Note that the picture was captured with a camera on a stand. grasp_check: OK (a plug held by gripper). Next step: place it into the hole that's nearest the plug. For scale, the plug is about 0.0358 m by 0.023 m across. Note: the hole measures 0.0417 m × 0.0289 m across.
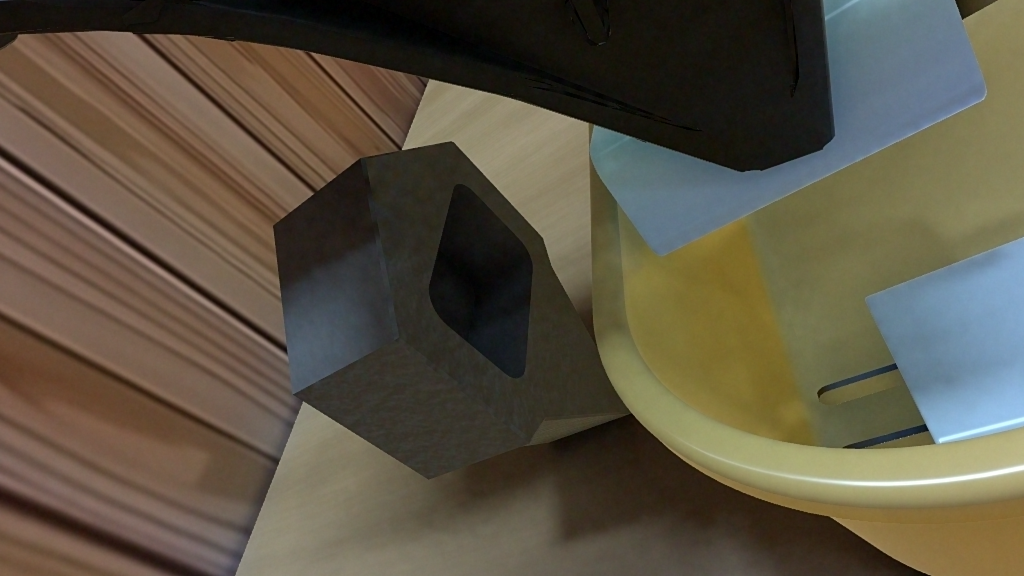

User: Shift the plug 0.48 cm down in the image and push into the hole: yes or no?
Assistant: No. Turn the plug 10 deg counterclockwise, as seen from its rear end. Then make that move, and push it straight in.

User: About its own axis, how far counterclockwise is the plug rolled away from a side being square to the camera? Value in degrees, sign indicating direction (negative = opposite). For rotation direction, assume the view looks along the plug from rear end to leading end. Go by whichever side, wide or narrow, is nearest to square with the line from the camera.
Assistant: 21

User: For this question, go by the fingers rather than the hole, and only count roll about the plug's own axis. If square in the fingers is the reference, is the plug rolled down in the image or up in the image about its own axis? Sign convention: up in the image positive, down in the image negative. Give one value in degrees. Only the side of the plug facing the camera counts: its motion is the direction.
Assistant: 11

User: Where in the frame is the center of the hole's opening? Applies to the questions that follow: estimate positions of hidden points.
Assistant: (488, 275)

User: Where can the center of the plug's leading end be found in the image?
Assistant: (628, 168)

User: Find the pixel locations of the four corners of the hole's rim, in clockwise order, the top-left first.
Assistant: (457, 174), (533, 254), (523, 389), (423, 305)

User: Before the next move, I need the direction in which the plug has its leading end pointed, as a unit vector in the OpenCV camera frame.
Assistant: [-0.78, 0.41, 0.48]

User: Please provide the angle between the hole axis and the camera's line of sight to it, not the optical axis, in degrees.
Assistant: 60

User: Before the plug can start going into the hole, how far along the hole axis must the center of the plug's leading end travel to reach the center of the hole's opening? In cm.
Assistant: 3.72 cm

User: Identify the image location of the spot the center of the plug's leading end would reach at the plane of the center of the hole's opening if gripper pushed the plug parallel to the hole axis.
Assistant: (475, 256)
